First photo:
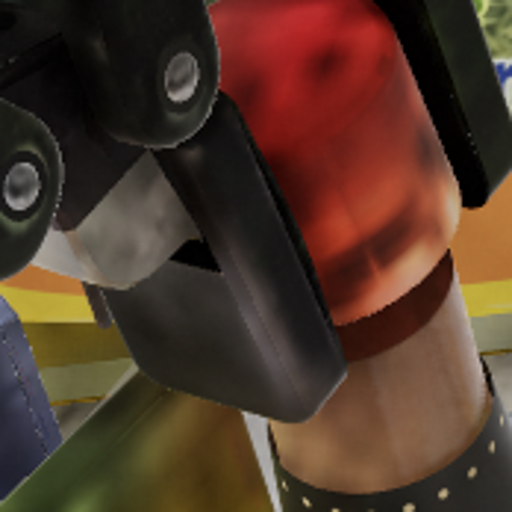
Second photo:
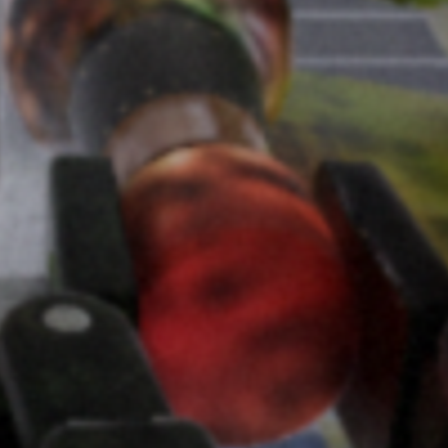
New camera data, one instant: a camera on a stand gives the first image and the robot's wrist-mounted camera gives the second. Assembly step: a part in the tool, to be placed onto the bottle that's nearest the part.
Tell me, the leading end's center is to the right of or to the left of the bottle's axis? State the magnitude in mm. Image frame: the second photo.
0.3 mm left
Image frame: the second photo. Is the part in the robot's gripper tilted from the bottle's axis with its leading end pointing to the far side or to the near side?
Near side
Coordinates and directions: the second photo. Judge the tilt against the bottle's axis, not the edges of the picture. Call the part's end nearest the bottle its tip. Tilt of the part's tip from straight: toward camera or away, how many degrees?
Toward, 4.2°
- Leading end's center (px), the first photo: (327, 234)
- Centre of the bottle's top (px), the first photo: (342, 285)
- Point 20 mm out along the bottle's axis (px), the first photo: (295, 127)
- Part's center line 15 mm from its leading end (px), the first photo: (279, 116)
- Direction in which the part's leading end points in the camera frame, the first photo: [0.38, 0.64, 0.67]
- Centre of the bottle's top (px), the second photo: (203, 226)
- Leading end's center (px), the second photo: (208, 249)
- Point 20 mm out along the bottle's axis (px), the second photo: (226, 297)
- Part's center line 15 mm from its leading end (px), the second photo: (231, 313)
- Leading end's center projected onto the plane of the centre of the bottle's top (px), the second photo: (201, 227)
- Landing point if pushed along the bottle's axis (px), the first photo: (341, 283)
